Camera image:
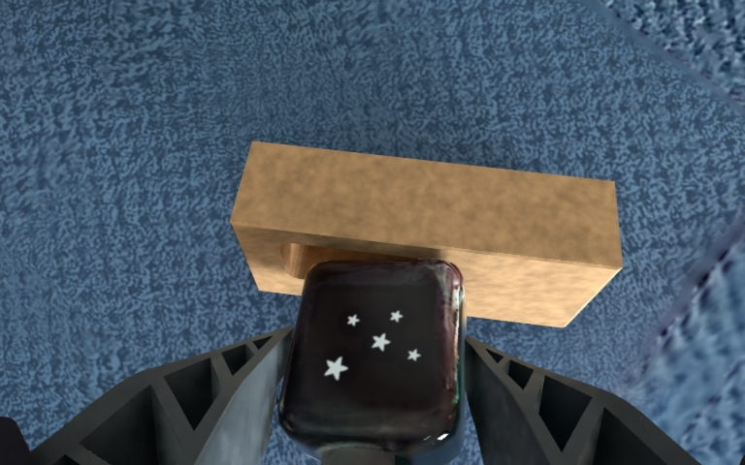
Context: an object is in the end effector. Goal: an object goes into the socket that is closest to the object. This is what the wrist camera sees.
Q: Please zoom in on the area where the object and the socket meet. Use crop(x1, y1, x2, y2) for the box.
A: crop(130, 5, 590, 465)
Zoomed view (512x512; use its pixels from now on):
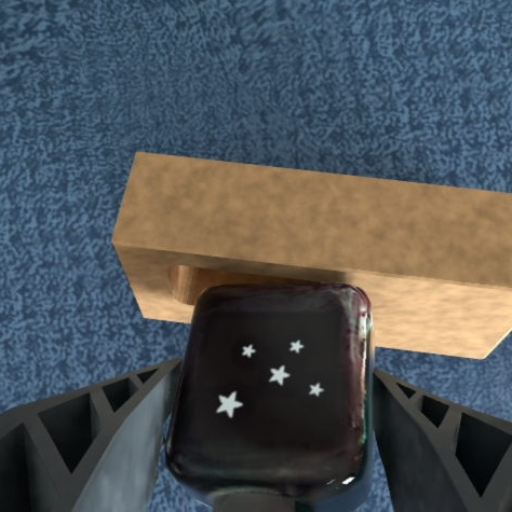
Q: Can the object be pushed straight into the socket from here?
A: No. Tilt the object's back end 7° away from the camera, pivoting on its leading end. Turn it 13° clockwise, as seen from its back end. Move the object 7.5 mm left and 5.1 mm away from the camera. Then push it straight in.
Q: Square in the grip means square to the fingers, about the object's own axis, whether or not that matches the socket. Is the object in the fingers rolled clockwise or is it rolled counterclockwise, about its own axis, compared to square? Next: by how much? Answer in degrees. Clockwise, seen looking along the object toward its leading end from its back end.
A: Counterclockwise, 12°
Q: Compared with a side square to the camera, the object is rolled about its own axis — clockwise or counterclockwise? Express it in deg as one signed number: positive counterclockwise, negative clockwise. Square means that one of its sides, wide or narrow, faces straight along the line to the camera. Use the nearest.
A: +13
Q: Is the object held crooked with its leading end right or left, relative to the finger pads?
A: Right
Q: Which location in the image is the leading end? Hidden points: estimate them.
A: (287, 307)
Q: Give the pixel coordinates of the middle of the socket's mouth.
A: (252, 294)
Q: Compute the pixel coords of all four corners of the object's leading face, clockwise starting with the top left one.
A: (196, 283), (367, 280), (373, 330), (220, 329)
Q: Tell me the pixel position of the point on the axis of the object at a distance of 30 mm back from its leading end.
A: (270, 456)
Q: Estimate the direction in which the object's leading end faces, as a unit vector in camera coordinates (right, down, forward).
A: [0.11, -0.81, 0.58]
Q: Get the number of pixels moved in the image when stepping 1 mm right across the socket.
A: 4.8
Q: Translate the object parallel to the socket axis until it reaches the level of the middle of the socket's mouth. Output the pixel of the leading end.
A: (289, 289)
